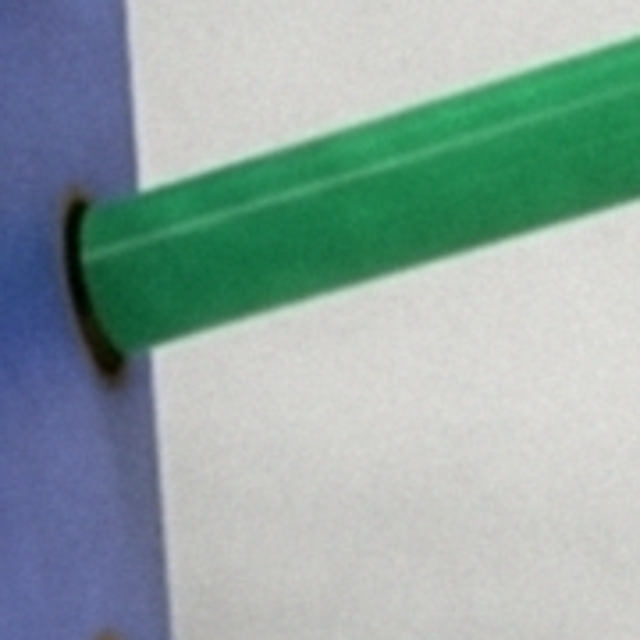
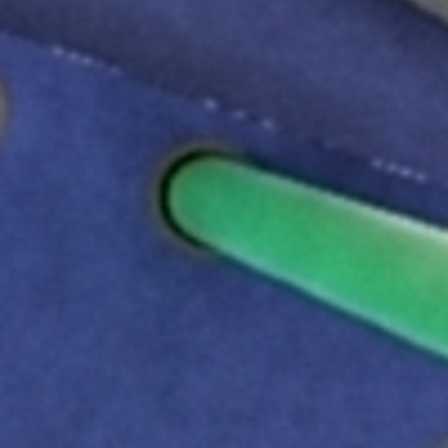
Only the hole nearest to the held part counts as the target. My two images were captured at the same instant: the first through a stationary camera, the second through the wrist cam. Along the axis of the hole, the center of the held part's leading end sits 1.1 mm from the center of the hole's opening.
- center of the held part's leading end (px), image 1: [113, 280]
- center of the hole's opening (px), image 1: [95, 287]
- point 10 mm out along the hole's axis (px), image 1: [267, 246]
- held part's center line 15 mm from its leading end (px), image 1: [365, 206]
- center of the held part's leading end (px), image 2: [211, 199]
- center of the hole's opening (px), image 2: [210, 199]
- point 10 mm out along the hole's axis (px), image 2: [237, 200]
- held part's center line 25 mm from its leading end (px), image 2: [275, 225]
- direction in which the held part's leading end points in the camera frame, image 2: [-0.30, 0.04, 0.95]
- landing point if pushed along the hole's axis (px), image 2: [208, 199]
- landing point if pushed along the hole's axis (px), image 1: [95, 285]
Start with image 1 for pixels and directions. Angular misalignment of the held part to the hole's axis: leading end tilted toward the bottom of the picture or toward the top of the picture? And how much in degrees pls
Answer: 3° down
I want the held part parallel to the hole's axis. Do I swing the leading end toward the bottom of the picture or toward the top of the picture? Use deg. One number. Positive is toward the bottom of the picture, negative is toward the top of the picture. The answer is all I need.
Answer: -3
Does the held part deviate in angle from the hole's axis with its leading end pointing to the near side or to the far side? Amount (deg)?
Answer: 4° to the far side
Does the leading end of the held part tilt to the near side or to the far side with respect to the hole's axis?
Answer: far side
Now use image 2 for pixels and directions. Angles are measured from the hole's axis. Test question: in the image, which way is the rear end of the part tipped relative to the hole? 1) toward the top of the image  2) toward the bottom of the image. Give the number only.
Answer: 2
